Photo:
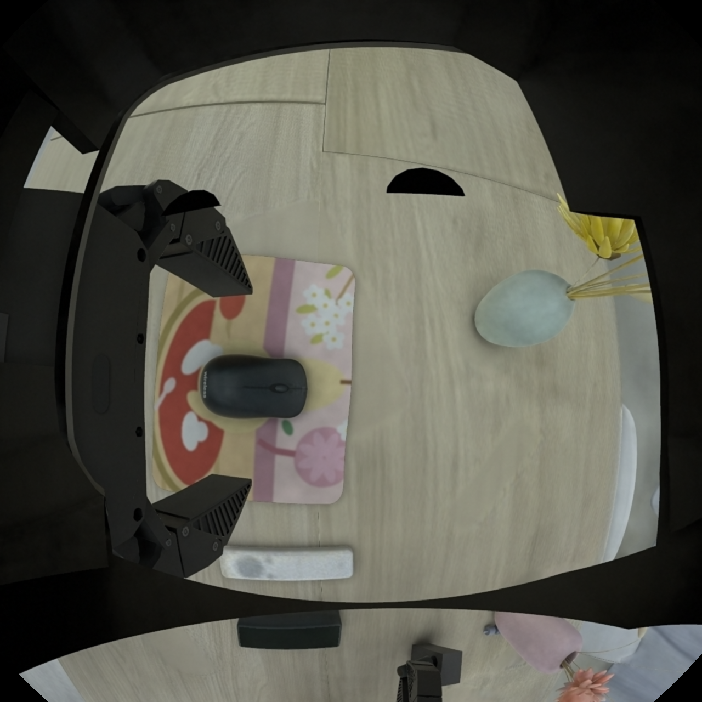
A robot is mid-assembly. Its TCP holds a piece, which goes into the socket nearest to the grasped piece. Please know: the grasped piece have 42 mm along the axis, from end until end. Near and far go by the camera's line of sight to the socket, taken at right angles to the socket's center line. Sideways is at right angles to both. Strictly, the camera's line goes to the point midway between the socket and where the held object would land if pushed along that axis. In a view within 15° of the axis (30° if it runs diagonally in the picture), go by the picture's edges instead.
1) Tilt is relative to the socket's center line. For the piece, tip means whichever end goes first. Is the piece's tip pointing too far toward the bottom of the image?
No

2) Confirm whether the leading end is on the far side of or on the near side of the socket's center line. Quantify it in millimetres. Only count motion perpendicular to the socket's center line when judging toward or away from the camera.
Can't tell exactly from this view: somewhere between 7 mm to the near side and 4 mm to the far side. A closer look or another angle would help.

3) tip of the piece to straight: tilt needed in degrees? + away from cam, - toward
-10°

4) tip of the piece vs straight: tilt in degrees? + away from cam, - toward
+10°
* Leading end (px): (428, 662)
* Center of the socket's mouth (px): (433, 662)
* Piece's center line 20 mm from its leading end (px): (415, 666)
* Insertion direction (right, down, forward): [0.96, 0.24, 0.13]
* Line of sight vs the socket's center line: 61°
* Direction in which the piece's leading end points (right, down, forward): [0.89, 0.26, 0.38]
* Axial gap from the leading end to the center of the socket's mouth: 7 mm
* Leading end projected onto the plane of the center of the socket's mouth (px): (434, 661)
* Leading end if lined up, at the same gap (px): (428, 663)
